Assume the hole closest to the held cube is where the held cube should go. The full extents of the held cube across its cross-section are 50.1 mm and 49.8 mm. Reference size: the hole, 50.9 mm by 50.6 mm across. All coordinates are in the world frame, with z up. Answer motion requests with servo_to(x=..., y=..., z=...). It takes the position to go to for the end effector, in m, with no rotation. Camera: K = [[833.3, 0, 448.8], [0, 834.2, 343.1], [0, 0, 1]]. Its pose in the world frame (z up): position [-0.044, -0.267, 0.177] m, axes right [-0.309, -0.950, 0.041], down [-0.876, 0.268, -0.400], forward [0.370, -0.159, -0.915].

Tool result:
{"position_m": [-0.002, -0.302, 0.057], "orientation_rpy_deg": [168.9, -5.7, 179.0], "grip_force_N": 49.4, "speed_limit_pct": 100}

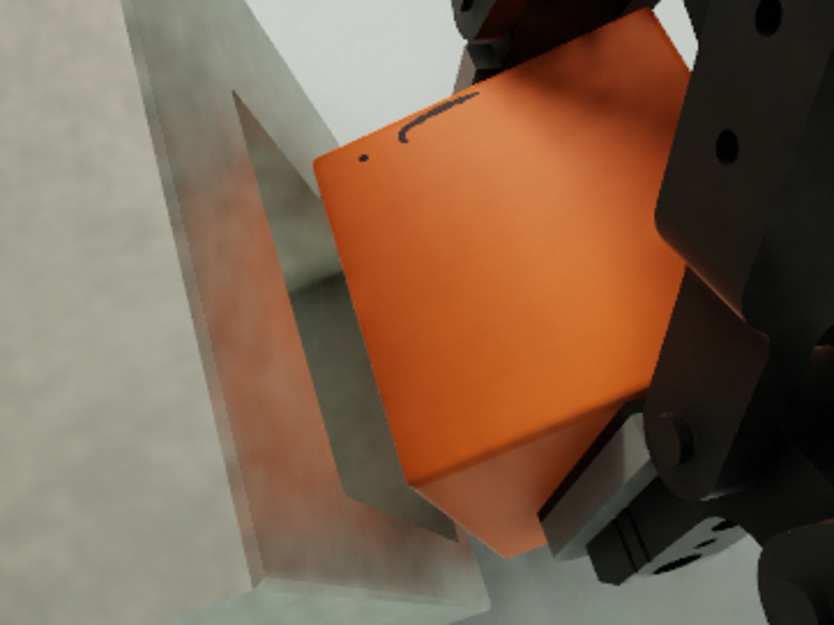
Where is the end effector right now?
[-0.002, -0.302, 0.057]
